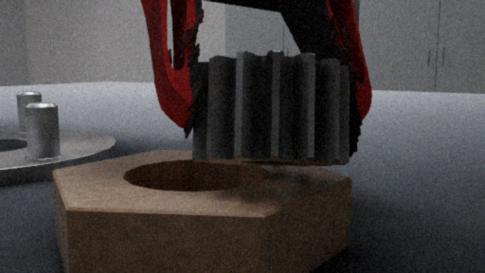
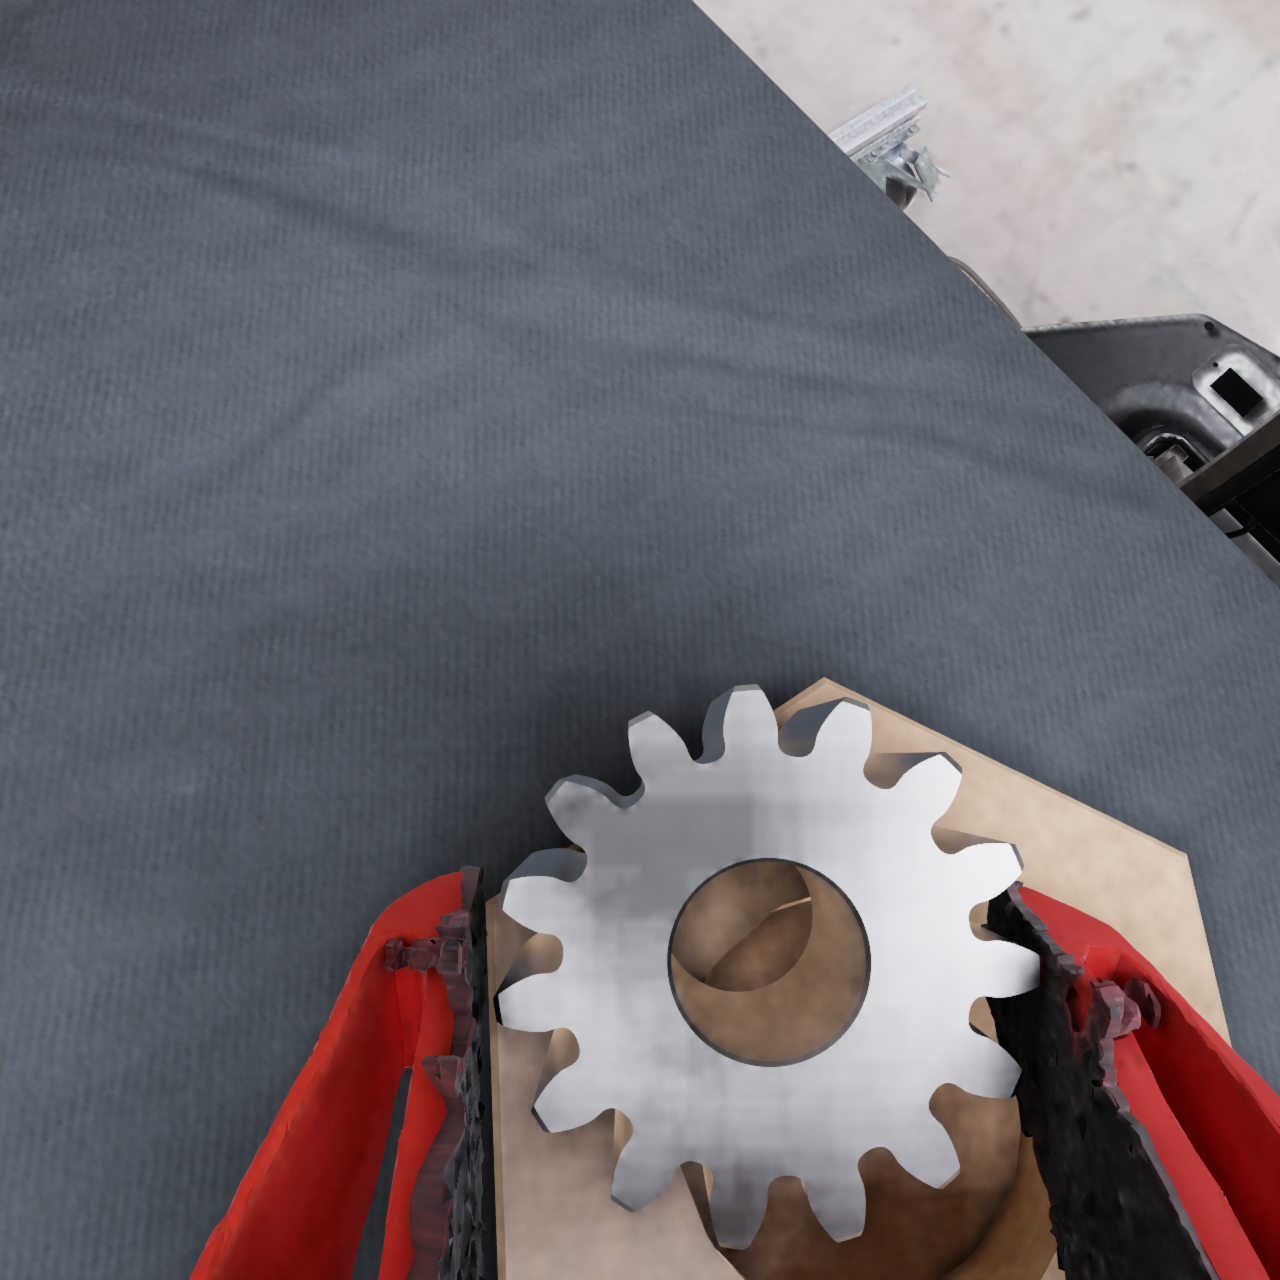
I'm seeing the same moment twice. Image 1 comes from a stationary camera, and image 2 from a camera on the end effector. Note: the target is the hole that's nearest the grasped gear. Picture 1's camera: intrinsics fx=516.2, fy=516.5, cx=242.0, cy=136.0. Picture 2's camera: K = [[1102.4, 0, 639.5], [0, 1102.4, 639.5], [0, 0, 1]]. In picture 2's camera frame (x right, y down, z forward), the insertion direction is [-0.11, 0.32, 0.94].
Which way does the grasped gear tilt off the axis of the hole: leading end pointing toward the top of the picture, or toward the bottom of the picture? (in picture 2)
up

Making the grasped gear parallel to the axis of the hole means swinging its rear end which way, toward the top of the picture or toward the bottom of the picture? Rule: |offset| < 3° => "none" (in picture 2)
up

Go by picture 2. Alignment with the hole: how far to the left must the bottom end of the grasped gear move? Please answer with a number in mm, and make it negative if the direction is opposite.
-16

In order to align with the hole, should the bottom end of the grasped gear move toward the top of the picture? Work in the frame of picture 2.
no

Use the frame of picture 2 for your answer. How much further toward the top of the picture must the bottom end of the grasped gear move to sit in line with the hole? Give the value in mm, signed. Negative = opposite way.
-18
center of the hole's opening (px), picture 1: (197, 173)
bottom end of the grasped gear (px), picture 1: (269, 162)
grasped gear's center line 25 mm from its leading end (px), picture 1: (271, 72)
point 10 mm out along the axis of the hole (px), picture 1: (197, 139)
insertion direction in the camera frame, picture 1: [0.00, 0.99, 0.15]
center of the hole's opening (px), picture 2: (884, 1103)
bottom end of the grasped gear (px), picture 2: (736, 913)
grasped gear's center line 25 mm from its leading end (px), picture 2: (767, 959)
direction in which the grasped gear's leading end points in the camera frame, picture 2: [-0.01, 0.11, 0.99]
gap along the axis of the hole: 6 mm
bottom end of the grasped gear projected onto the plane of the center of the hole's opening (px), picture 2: (726, 918)
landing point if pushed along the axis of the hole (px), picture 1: (269, 182)
